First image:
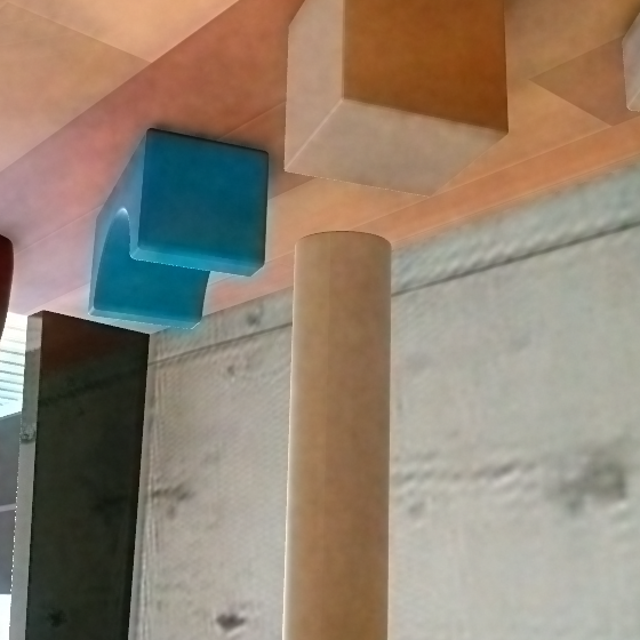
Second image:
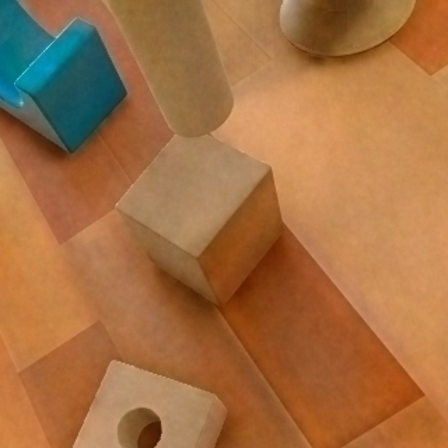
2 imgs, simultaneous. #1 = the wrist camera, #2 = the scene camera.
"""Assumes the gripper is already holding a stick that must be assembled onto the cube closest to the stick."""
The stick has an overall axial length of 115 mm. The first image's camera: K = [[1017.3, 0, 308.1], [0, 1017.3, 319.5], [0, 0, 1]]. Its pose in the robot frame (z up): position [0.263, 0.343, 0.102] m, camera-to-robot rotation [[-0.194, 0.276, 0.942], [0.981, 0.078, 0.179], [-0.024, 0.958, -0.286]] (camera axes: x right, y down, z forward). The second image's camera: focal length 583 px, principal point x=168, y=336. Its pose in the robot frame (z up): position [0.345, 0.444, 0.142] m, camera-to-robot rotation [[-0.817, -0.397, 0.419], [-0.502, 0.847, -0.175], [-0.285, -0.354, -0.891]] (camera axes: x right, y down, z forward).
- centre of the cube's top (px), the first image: x=391, y=154
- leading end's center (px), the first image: x=343, y=244
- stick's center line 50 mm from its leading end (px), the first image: x=340, y=566
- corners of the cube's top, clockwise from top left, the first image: x=342, y=99, x=511, y=134, x=431, y=198, x=282, y=172
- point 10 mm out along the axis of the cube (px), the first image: x=391, y=208
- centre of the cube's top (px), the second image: x=190, y=186
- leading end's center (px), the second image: x=200, y=109
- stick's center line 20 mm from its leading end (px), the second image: x=167, y=35
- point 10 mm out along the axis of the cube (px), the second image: x=179, y=161
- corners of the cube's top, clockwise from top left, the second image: x=184, y=121, x=273, y=165, x=196, y=259, x=112, y=206
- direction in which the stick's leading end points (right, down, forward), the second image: [0.36, 0.36, 0.86]
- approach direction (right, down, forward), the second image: [0.29, 0.35, 0.89]
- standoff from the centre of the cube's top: 18.2 mm
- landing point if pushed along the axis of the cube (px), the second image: x=217, y=161
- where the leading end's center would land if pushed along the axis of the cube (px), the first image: x=344, y=140
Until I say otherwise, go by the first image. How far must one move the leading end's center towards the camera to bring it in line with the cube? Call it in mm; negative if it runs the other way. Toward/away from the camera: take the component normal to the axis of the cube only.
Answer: -5.0
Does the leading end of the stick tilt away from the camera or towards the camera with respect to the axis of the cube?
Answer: towards
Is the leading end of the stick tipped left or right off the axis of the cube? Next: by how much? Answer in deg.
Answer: 0°
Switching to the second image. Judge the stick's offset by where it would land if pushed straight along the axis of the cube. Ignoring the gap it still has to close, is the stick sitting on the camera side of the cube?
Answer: No
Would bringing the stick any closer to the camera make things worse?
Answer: No
